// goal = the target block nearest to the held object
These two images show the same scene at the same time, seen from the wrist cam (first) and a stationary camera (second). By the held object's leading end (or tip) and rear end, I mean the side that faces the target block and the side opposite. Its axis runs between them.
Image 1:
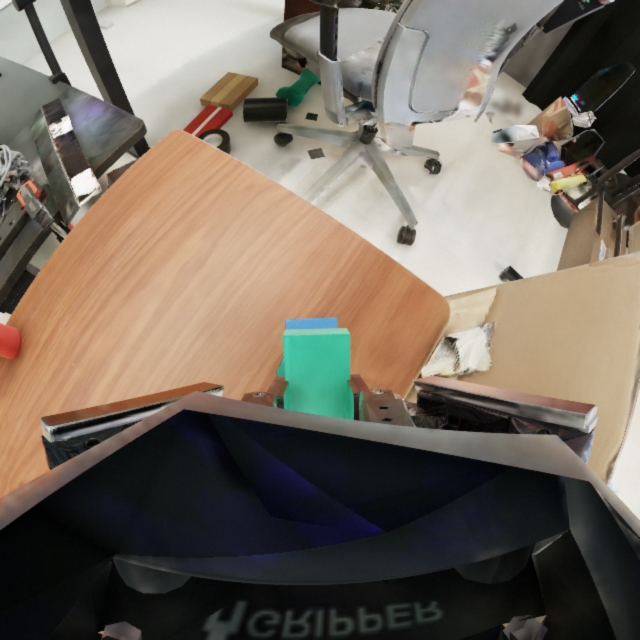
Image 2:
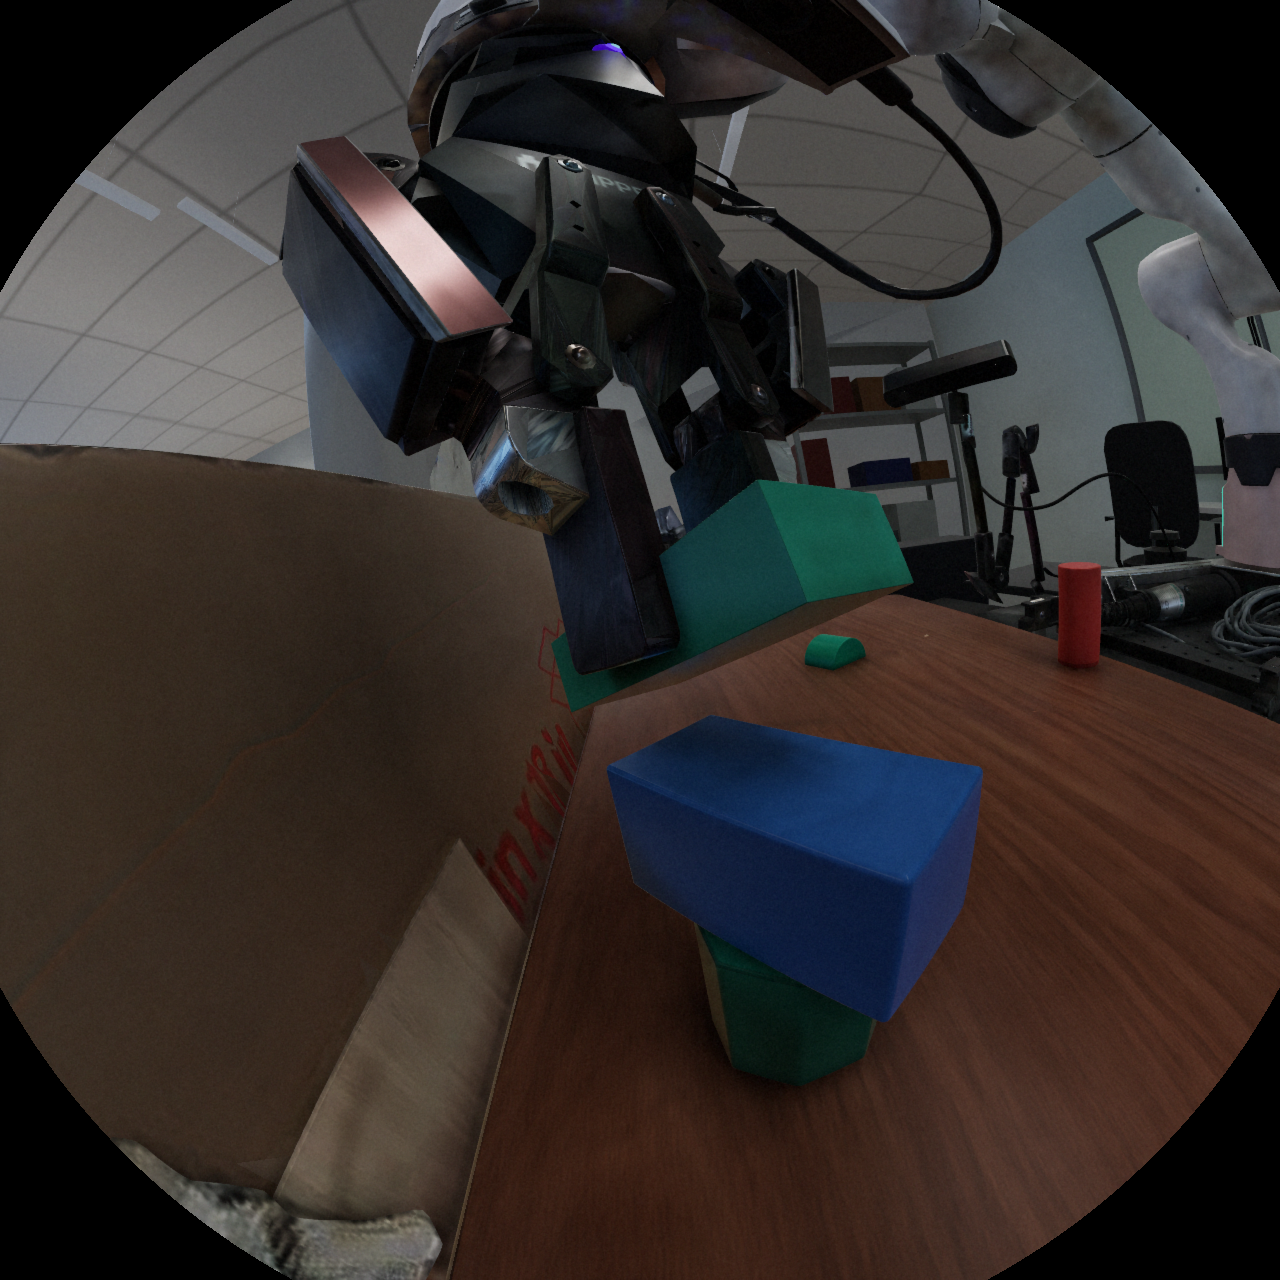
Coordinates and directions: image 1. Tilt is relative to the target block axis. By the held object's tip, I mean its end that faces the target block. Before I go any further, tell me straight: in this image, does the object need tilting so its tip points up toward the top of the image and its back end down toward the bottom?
No
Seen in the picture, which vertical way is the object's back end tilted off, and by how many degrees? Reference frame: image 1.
Down, 21°
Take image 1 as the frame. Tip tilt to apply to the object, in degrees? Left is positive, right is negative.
+5°
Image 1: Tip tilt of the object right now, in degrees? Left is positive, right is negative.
-5°
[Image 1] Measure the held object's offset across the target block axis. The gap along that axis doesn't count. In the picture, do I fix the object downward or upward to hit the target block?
Fix it upward in the picture.
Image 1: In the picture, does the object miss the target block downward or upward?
It misses downward in the picture.
